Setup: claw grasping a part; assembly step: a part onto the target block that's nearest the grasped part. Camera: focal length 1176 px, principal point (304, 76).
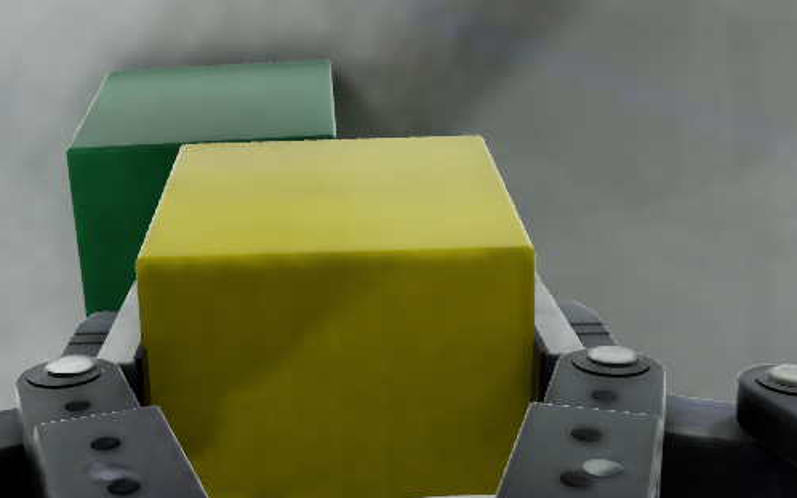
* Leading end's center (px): (335, 279)
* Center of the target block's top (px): (210, 266)
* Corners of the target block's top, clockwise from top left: (63, 149), (337, 135), (349, 376), (93, 389)
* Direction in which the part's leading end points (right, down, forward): [0.01, -0.24, 0.97]
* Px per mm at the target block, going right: 5.4
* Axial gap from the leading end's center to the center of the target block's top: 21.1 mm
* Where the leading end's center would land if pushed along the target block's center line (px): (332, 226)
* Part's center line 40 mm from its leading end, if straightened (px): (343, 416)
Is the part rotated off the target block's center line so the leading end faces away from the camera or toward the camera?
Away
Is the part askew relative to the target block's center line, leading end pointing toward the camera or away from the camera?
Away
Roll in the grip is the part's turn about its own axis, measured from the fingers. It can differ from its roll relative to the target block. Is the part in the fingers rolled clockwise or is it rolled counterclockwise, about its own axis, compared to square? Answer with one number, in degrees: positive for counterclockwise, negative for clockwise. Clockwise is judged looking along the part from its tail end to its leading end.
0
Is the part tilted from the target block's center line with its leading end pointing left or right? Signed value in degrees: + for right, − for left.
+1
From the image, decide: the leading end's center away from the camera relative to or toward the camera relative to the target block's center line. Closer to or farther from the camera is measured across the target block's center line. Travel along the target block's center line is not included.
Toward
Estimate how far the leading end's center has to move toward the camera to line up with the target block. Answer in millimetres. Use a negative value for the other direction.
-9.7
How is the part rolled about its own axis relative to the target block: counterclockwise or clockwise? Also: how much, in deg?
Clockwise, 1°
